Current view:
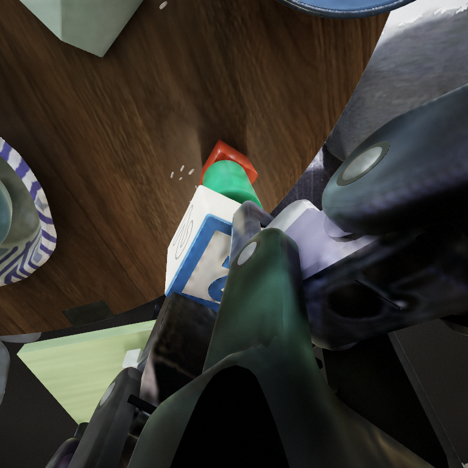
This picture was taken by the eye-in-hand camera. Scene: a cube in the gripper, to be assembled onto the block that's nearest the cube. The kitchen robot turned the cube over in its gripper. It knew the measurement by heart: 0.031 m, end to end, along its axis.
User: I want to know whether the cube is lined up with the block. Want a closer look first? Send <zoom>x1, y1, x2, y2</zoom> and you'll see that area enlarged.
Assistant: <zoom>130, 150, 290, 310</zoom>
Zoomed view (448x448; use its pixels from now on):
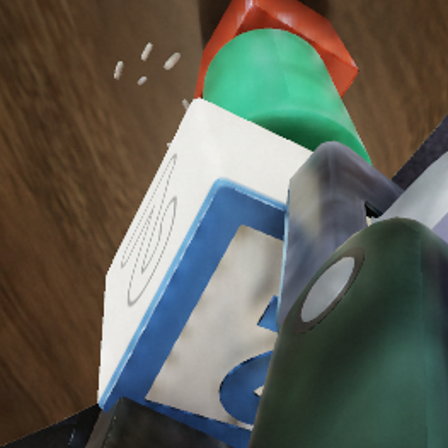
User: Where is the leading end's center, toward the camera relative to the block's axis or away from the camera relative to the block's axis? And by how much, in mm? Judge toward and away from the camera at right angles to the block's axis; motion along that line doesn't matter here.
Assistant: Away, 2 mm
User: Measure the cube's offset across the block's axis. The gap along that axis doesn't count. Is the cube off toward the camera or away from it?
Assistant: away
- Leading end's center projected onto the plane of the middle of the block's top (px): [242, 214]
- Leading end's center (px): [242, 228]
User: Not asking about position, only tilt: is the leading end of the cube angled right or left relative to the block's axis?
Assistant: Left
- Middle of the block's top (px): [285, 201]
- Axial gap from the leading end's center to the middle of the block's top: 5 mm
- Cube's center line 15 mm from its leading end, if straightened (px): [243, 279]
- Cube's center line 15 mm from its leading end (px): [258, 277]
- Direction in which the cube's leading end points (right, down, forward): [-0.20, -0.44, 0.88]
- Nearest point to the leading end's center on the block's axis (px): [287, 215]
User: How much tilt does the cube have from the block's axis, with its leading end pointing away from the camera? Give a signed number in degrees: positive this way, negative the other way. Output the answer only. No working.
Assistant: +0.3
